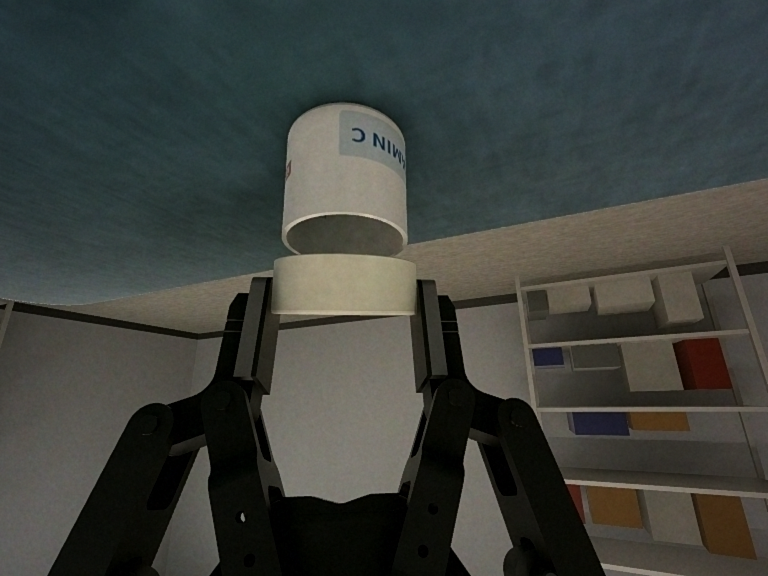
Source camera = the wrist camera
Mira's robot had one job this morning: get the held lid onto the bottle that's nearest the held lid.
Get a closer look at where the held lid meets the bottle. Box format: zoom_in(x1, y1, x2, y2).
zoom_in(200, 130, 420, 350)
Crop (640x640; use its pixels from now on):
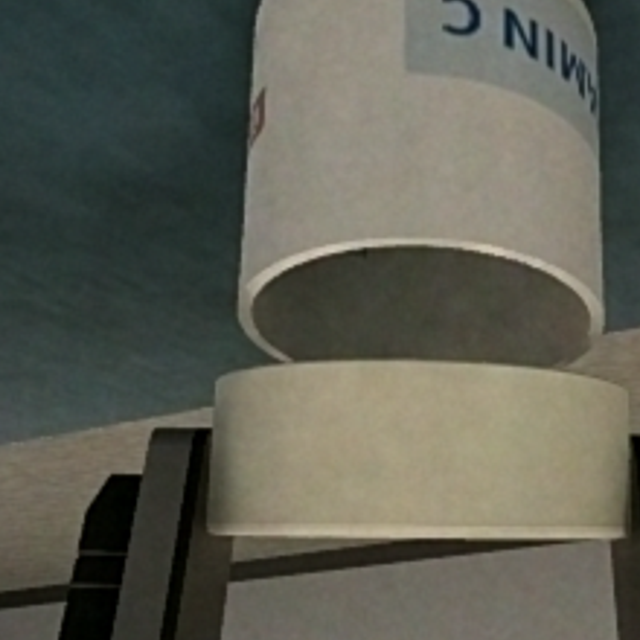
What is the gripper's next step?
Swing the held lid's back end 13.7° toward the viewer, pivoting on its leading end. Then guide it straight on.
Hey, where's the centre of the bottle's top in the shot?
(424, 327)
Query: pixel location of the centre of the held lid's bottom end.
(426, 390)
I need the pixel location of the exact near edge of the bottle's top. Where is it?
(425, 236)
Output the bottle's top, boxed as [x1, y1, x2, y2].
[238, 237, 603, 392]
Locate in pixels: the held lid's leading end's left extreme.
(219, 385)
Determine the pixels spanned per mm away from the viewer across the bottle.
3.1
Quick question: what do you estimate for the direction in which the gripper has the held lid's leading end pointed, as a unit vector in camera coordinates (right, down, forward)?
[0.01, -1.00, 0.06]
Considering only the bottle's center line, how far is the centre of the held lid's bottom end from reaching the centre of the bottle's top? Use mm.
9.1 mm
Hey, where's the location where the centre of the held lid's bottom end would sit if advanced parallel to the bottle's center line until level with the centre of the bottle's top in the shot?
(427, 327)
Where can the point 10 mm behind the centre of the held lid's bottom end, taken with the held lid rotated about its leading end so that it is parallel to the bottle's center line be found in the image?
(424, 463)
